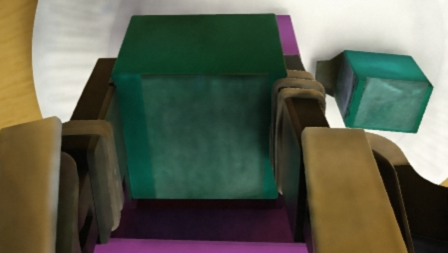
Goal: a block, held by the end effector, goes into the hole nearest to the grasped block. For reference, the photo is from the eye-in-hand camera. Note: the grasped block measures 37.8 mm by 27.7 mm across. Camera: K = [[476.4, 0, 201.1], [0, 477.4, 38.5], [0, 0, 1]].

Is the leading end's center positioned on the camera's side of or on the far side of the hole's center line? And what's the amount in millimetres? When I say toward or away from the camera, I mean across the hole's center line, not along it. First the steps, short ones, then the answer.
Leading end at (204,162), hole at (204,166)
Gap along the axis ≈ 3.6 mm
Pushed straight in, it lands at (205,172)
Its miss has a component of 5.8 px towards the camera
Scale that way ≈ 2.52 px/mm
Offset = 5.8 / 2.52 = 2.3 mm
Final answer: camera's side, 2.3 mm

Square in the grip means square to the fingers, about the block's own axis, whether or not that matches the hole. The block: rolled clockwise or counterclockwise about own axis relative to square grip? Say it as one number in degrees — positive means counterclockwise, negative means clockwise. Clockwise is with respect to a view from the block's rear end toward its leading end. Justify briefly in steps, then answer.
Across its leading end, its midline runs from (136,162) to (274,162)
Square in the fingers, that would run from (136,163) to (273,160)
So it's rolled about 2° clockwise
Final answer: -2

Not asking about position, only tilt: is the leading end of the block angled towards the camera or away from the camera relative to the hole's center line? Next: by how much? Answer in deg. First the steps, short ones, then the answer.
Leading end at (204,162)
30 mm back along its center line: (201,72)
If it were straight, that would be at (201,68)
The difference has a component of 4.2 px towards the camera
At about 2.14 px/mm, that's 4.2 / 2.14 = 2.0 mm
Its rear end leans asin(2.0 / 30) = 4° that way, so its leading end points away from the camera
Final answer: away, 4°

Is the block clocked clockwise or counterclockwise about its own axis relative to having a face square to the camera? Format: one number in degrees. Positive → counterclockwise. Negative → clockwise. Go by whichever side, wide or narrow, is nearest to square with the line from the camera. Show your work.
Across its leading end, its midline runs from (136,162) to (274,162)
Square to the camera, that would run from (136,165) to (273,159)
So it's rolled about 3° clockwise
Final answer: -3

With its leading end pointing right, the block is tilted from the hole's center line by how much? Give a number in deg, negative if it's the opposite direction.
0
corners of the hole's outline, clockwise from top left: (140,129), (274,131), (284,211), (119,208)
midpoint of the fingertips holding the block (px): (200,90)
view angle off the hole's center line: 48°
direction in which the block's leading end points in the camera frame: [0.03, 0.85, 0.52]
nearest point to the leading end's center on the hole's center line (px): (204,156)
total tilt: 4°
